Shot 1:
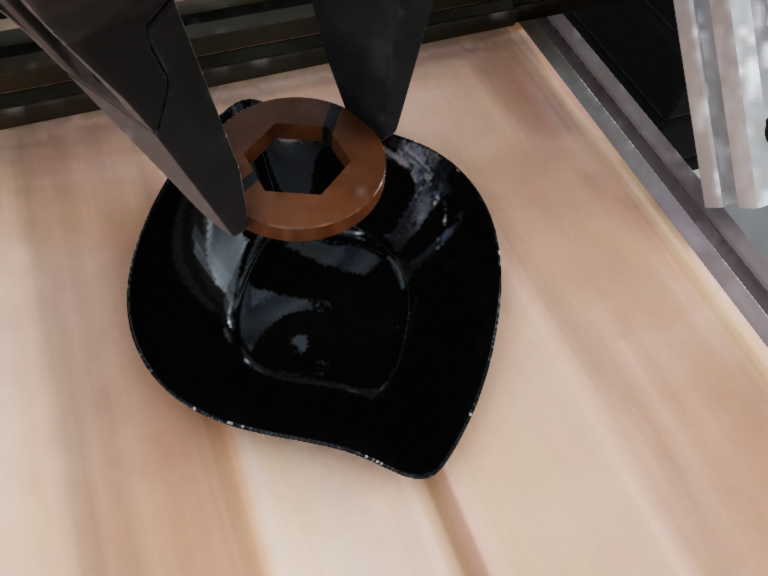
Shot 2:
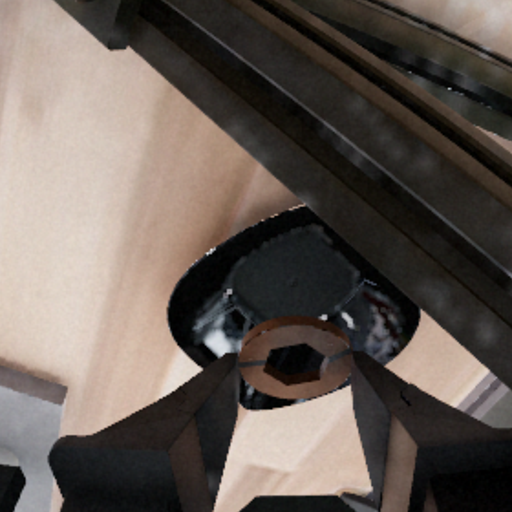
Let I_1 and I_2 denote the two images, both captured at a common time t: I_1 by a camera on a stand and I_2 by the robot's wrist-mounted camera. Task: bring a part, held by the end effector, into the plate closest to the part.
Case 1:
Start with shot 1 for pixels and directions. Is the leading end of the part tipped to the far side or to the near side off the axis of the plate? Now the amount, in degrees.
0°
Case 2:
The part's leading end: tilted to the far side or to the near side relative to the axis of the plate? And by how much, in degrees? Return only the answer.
0°
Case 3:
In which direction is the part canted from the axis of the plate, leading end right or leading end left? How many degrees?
0°
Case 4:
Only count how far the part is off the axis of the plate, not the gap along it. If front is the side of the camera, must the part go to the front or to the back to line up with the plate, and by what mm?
To the front, 6.5 mm.
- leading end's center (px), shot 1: x=298, y=173
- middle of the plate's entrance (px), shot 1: x=320, y=256
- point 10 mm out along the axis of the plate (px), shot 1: x=320, y=230
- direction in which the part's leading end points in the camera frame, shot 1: [-0.08, 0.54, 0.84]
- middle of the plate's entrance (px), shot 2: x=293, y=323
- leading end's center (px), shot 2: x=295, y=354
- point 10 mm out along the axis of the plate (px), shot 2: x=293, y=343
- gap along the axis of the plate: 21.8 mm
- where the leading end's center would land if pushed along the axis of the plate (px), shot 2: x=295, y=307
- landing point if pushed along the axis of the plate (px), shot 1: x=301, y=235
